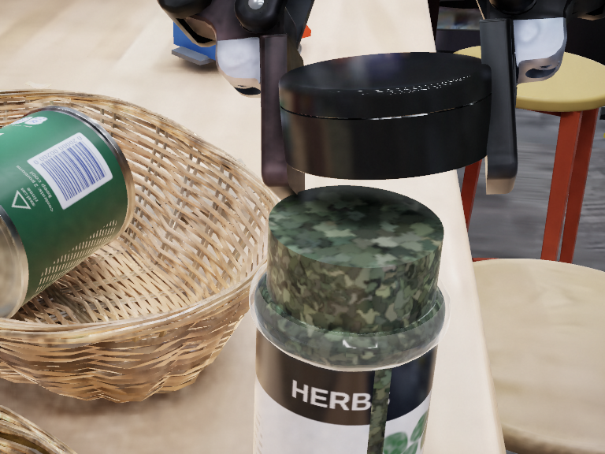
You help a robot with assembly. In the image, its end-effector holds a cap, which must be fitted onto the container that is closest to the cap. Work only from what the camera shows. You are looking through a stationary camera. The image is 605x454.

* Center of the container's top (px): (356, 223)
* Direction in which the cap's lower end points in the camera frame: [0.08, 0.94, 0.33]
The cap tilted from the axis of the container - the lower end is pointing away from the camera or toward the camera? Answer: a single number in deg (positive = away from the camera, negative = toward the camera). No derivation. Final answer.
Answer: -8
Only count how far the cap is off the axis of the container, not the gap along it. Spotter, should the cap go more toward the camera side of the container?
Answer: Yes
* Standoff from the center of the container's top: 13.5 mm
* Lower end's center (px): (387, 150)
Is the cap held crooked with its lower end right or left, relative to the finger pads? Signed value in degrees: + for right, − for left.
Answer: -1
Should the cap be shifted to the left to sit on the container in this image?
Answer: Yes
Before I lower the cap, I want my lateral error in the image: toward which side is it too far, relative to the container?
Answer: The right.
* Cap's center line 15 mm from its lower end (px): (384, 88)
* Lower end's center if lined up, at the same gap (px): (360, 170)
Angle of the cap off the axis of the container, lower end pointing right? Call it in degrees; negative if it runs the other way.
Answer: 8
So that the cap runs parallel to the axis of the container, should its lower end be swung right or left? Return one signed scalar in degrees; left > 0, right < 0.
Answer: 8
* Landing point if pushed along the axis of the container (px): (383, 200)
